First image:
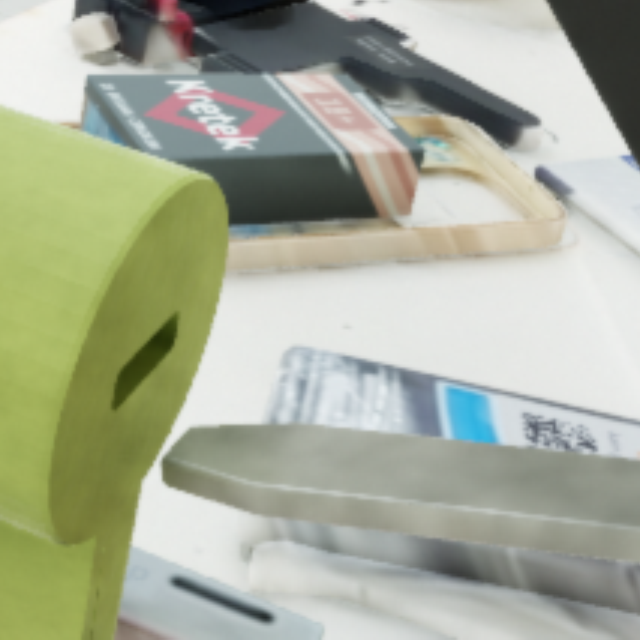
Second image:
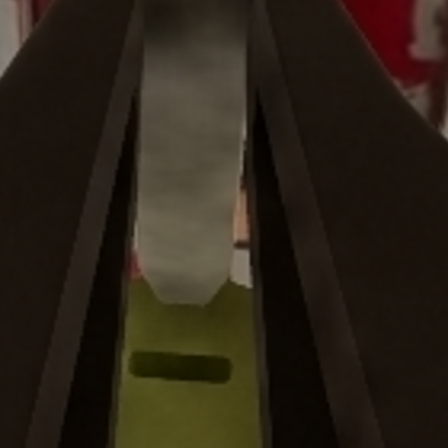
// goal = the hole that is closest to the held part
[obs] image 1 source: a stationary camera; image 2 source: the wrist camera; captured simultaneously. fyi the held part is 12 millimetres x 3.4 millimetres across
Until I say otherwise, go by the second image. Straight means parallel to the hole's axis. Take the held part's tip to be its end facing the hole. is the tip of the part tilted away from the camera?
yes
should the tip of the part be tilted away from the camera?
no
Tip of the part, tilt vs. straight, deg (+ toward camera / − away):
-18.3°
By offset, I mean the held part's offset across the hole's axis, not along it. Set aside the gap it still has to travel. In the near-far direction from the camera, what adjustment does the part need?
Move it nearer the camera.
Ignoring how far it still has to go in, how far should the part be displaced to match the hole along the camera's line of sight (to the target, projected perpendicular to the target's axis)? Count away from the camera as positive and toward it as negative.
-10 mm
